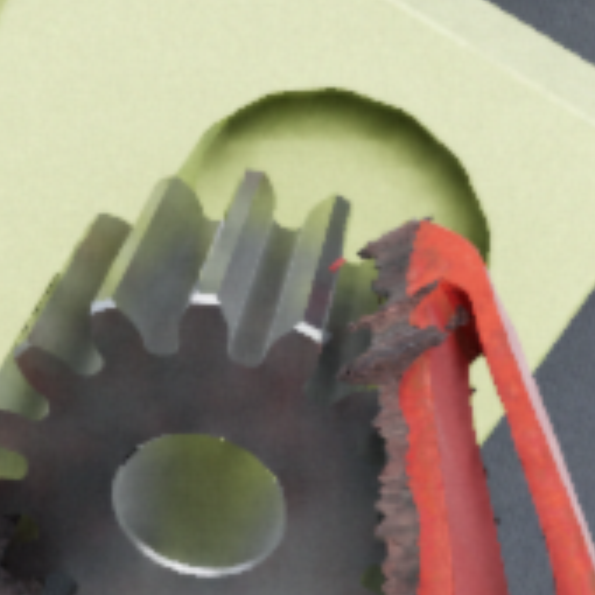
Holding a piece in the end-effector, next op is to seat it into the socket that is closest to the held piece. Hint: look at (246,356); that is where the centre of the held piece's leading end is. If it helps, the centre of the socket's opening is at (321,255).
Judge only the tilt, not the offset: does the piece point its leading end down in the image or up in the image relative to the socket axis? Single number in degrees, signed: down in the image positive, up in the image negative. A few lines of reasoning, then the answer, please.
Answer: Leading end at (246,356)
20 mm back along its center line: (210,471)
If it were straight, that would be at (193,433)
The difference has a component of 38.4 px down in the image
At about 10.08 px/mm, that's 38.4 / 10.08 = 3.8 mm
Its rear end leans asin(3.8 / 20) = 11° that way, so its leading end points up in the image
So: -11

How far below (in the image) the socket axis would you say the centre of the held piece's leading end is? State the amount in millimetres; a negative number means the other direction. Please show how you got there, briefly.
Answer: Leading end at (246,356), socket at (321,255)
Gap along the axis ≈ 39.1 mm
Pushed straight in, it lands at (319,251)
Its miss has a component of 4.0 px up in the image
Scale that way ≈ 7.47 px/mm
Offset = 4.0 / 7.47 = 0.5 mm
So: -0.5

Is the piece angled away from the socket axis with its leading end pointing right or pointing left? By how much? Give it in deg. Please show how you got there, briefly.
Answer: Leading end at (246,356)
20 mm back along its center line: (210,471)
If it were straight, that would be at (193,433)
The difference has a component of 14.7 px right
At about 10.71 px/mm, that's 14.7 / 10.71 = 1.4 mm
Its rear end leans asin(1.4 / 20) = 4° that way, so its leading end points left
So: Left, 4°

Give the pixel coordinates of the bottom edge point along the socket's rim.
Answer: (318,411)

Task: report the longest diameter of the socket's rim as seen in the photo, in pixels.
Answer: 336 px

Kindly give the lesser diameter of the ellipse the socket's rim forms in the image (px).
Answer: 315 px

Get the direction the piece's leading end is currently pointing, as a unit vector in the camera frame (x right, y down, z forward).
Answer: [0.16, -0.52, 0.84]

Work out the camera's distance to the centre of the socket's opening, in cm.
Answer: 18.0 cm
